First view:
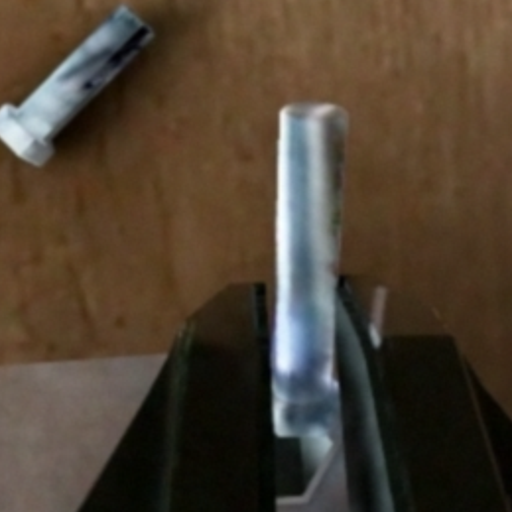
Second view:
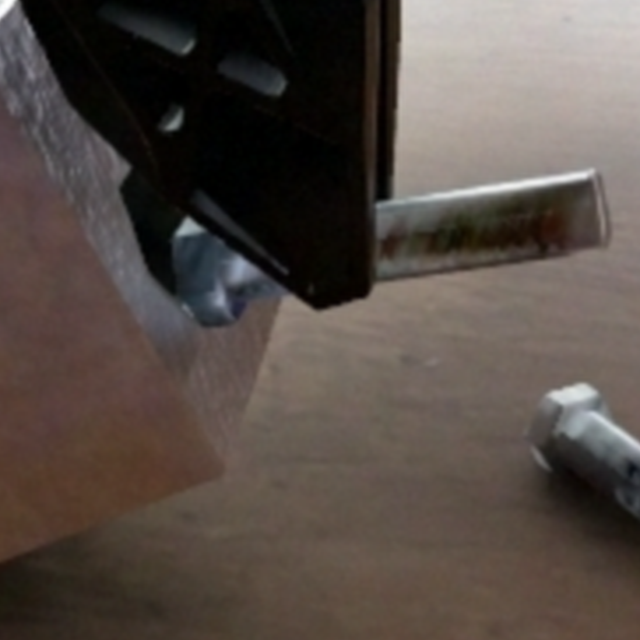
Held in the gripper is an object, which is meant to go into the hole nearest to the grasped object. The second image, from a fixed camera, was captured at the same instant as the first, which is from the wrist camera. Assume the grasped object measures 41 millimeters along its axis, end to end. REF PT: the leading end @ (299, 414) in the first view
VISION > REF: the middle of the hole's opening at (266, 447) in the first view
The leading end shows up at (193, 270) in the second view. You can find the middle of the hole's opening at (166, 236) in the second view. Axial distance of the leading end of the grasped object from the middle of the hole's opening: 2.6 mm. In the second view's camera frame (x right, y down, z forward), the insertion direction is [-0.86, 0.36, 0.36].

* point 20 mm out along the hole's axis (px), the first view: (252, 333)
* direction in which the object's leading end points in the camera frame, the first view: [-0.03, 0.92, 0.39]
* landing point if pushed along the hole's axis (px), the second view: (170, 279)
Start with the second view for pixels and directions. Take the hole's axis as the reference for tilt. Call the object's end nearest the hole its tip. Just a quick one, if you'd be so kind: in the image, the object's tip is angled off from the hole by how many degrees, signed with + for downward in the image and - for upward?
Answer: -14°
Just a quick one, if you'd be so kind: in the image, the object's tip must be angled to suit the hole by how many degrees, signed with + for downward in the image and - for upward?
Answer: +14°
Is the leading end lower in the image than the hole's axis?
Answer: yes
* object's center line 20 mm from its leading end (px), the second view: (385, 241)
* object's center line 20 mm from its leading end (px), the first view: (307, 276)
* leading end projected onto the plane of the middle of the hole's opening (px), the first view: (300, 428)
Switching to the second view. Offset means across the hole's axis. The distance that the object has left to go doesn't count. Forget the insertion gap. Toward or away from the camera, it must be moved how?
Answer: Away from the camera
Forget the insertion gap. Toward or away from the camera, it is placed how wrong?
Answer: Too much toward the camera
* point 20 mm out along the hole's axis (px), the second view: (341, 159)
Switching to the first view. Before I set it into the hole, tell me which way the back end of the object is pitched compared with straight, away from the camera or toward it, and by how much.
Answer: Away from the camera by 12°
